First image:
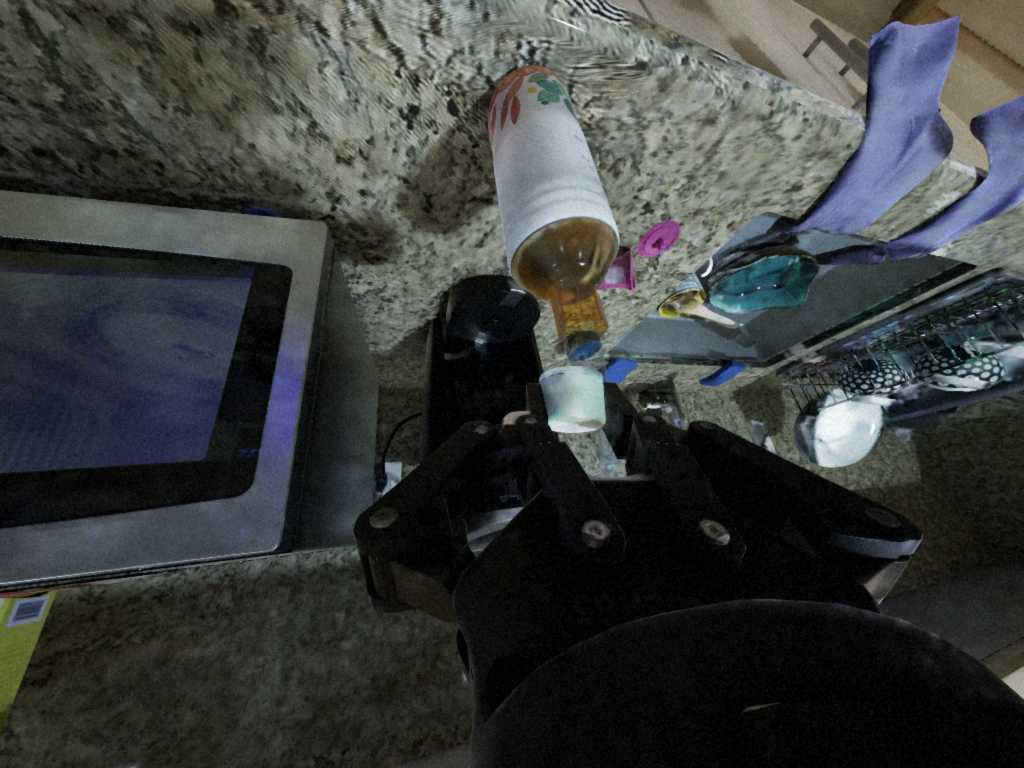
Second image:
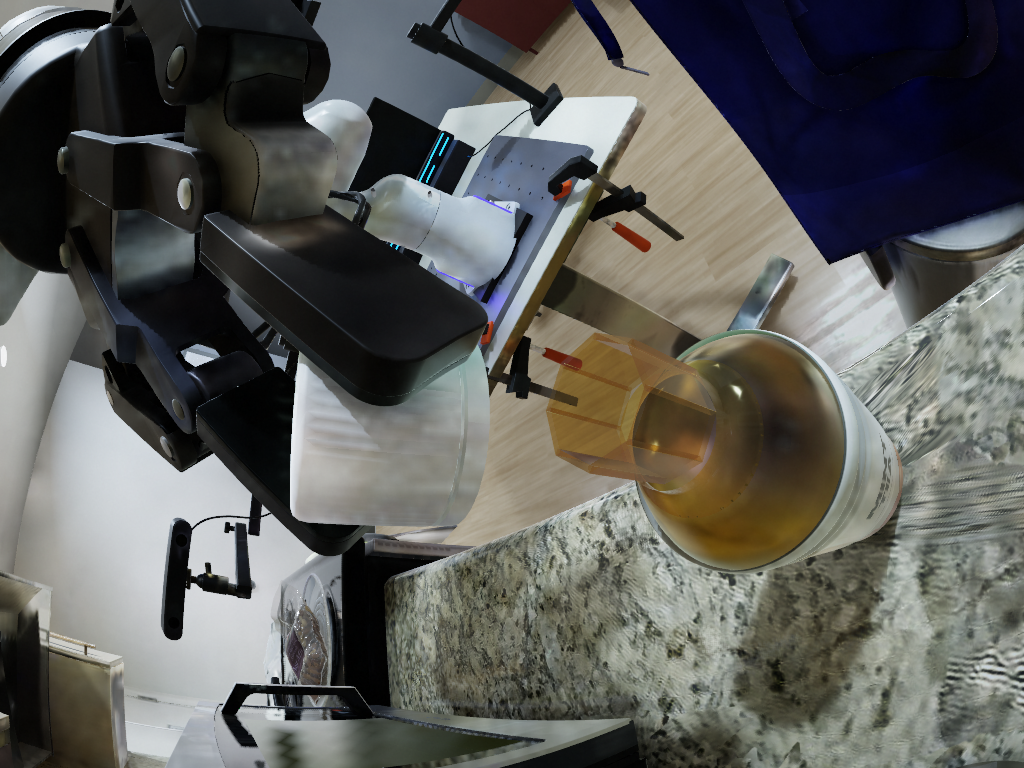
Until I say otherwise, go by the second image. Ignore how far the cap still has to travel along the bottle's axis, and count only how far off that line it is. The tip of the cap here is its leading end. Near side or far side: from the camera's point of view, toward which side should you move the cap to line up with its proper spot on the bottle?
Near side

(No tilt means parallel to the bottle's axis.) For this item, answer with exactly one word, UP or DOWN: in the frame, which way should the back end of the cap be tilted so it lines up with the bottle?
UP

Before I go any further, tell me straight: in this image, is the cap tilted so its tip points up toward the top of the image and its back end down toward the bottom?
Yes

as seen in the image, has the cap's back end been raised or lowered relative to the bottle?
it's been lowered.

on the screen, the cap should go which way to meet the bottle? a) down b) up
b

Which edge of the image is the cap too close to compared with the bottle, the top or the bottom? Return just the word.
bottom

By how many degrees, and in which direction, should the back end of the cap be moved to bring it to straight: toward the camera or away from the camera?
5°, toward the camera
